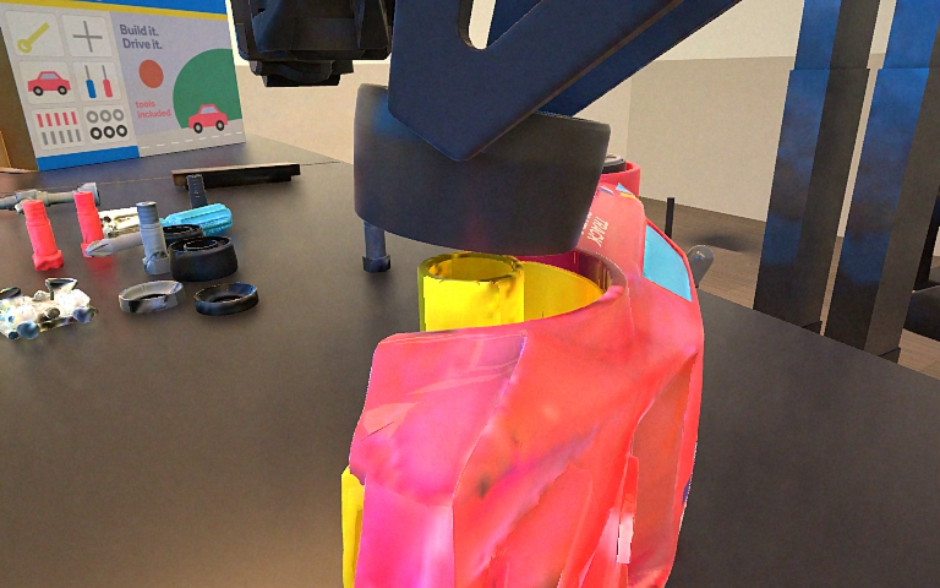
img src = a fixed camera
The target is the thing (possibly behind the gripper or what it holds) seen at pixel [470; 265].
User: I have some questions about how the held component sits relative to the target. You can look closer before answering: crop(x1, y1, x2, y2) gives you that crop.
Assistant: crop(240, 30, 600, 390)
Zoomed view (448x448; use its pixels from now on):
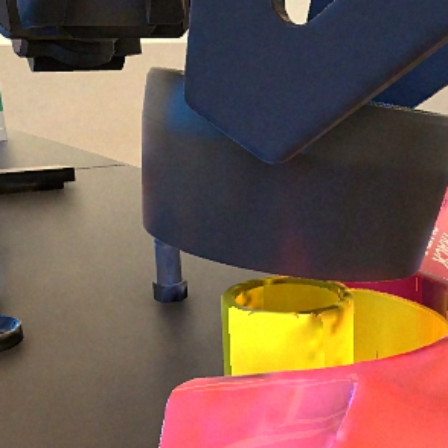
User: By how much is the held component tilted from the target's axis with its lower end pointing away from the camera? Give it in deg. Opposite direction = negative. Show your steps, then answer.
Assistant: Lower end at (282, 241)
10 mm back along its center line: (292, 178)
If it were straight, that would be at (281, 178)
The difference has a component of 0.3 px away from the camera
At about 1.03 px/mm, that's 0.3 / 1.03 = 0.3 mm
Its upper end leans asin(0.3 / 10) = 2° that way, so its lower end points towards the camera
So: -2
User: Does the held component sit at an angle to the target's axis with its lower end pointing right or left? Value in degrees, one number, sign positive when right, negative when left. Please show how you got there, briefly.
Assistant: Lower end at (282, 241)
10 mm back along its center line: (292, 178)
If it were straight, that would be at (281, 178)
The difference has a component of 11.3 px right
At about 6.47 px/mm, that's 11.3 / 6.47 = 1.7 mm
Its upper end leans asin(1.7 / 10) = 10° that way, so its lower end points left
So: -10
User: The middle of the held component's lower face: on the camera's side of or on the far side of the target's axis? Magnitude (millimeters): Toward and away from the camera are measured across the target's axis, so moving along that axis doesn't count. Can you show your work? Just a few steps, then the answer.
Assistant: Lower end at (282, 241), target at (287, 293)
Gap along the axis ≈ 5.9 mm
Pushed straight on, it lands at (283, 277)
Its miss has a component of 16.1 px away from the camera
Scale that way ≈ 1.88 px/mm
Offset = 16.1 / 1.88 = 8.6 mm
So: 8.6 mm to the far side
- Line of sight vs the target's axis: 72 deg
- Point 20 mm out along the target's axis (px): (284, 158)
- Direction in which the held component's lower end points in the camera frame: [-0.16, 0.94, 0.32]
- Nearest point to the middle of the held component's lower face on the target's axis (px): (286, 255)
